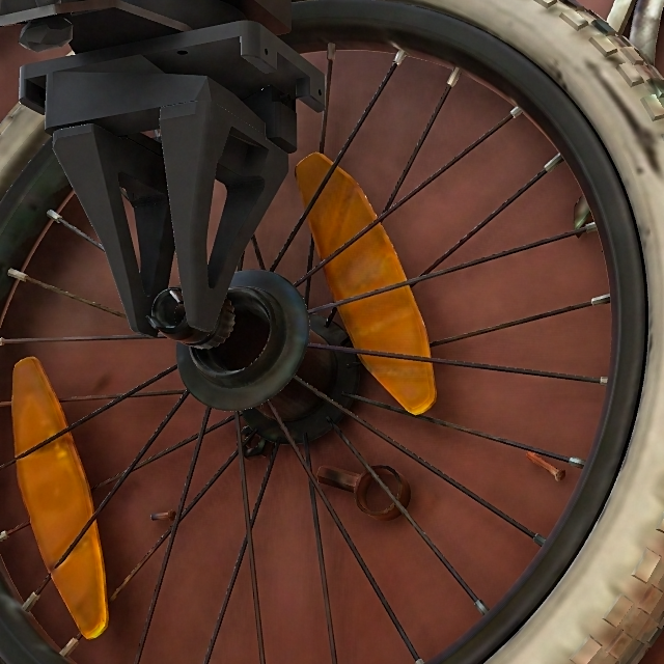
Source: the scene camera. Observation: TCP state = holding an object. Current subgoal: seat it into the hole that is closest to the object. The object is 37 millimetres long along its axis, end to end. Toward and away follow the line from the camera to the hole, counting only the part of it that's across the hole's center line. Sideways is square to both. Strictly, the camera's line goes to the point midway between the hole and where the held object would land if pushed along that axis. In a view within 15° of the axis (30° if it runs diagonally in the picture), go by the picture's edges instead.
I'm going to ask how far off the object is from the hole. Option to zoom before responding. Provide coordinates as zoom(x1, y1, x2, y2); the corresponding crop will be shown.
zoom(150, 220, 330, 400)
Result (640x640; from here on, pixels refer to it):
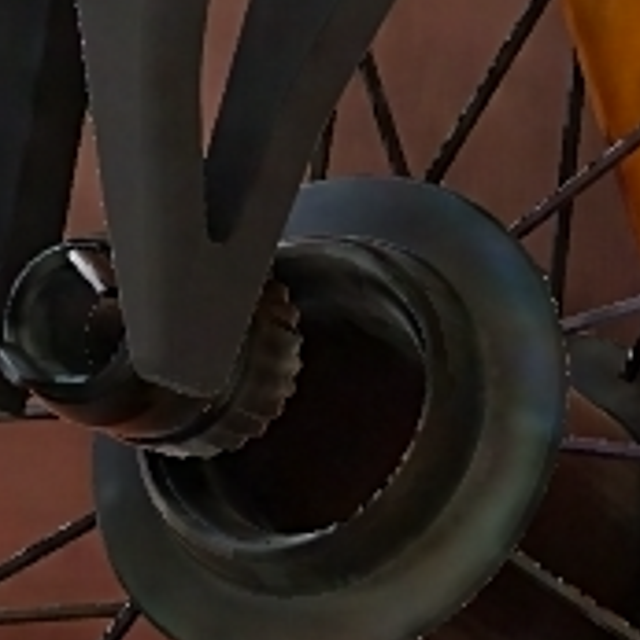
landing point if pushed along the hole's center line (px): (250, 376)
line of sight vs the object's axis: 29.0°
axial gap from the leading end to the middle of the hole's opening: 8.0 mm
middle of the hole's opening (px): (286, 394)
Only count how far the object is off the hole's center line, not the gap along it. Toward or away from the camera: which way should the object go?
Toward the camera
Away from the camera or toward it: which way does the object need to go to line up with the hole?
toward
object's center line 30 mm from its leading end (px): (78, 323)
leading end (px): (215, 352)
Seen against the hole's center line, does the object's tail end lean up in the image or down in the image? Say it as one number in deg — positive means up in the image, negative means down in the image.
-11.2
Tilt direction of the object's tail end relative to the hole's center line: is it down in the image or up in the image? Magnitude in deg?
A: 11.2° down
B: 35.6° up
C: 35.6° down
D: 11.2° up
A
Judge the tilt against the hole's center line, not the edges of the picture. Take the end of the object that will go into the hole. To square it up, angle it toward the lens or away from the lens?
Toward the lens
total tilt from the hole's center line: 14.2°
